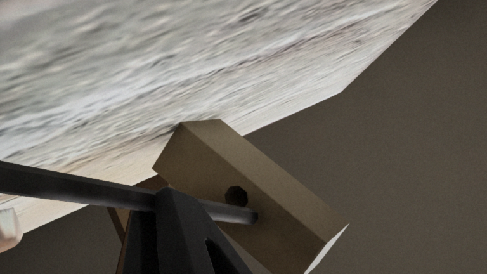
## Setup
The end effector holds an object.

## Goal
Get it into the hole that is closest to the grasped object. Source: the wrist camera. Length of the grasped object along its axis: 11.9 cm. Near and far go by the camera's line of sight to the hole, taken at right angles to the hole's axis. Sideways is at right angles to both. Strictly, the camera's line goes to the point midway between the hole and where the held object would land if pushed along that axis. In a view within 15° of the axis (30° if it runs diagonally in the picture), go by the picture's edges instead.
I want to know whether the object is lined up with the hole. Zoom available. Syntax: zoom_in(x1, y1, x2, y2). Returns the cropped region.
zoom_in(200, 154, 320, 274)
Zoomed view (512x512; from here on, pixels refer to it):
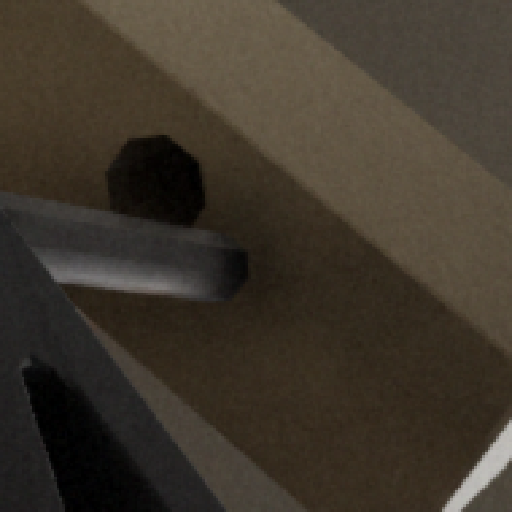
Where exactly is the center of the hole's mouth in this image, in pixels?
[155, 189]
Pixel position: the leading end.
[221, 268]
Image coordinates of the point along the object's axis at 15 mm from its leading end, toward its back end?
[138, 255]
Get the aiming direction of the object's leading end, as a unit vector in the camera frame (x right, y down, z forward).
[0.41, 0.19, 0.89]
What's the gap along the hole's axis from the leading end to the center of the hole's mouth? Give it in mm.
2.1 mm
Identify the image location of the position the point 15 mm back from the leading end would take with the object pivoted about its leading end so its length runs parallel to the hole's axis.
[141, 308]
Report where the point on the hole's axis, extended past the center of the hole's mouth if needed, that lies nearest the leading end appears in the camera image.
[144, 193]
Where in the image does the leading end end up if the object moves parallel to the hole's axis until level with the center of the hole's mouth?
[231, 263]
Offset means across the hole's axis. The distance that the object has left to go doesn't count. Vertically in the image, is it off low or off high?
Low
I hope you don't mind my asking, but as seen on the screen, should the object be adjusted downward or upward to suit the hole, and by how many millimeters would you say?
Upward, 7.8 mm
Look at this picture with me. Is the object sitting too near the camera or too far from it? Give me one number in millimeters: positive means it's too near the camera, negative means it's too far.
+3.5 mm
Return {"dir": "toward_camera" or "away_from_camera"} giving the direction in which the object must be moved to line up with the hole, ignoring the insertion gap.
{"dir": "away_from_camera"}
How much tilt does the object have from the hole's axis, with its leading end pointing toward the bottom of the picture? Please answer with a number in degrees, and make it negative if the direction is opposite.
14
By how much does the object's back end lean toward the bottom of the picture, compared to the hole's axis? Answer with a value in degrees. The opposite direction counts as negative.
-14
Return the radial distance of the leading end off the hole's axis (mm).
8.5
